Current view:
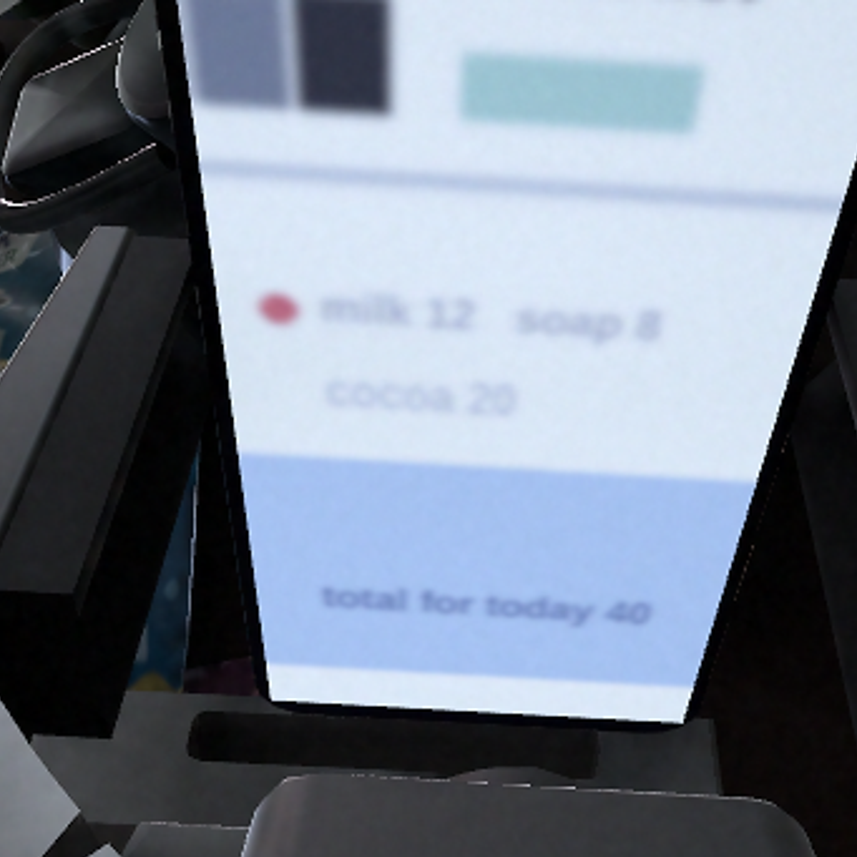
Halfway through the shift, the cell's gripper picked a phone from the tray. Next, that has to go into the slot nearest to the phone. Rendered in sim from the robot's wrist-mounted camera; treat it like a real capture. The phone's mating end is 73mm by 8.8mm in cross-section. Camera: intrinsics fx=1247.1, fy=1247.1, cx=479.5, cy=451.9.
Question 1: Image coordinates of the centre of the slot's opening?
(396, 744)

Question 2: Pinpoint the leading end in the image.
(476, 707)

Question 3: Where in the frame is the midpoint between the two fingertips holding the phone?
(509, 277)

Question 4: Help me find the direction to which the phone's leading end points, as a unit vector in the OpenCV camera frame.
[-0.05, 0.69, 0.72]

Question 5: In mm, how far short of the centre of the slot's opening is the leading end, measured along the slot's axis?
18 mm

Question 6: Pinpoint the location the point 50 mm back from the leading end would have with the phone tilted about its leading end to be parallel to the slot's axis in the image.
(490, 505)

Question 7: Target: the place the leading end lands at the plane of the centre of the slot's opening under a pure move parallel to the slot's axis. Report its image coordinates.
(472, 763)

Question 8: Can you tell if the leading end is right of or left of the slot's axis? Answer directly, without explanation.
Right

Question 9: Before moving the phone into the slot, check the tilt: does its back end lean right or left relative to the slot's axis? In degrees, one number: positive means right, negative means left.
0

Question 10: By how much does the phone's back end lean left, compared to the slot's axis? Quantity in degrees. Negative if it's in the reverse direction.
0

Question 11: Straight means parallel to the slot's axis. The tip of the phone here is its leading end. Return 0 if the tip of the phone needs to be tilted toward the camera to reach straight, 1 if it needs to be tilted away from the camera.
0

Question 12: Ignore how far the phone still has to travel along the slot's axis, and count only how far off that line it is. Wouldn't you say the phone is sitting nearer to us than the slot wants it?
Yes
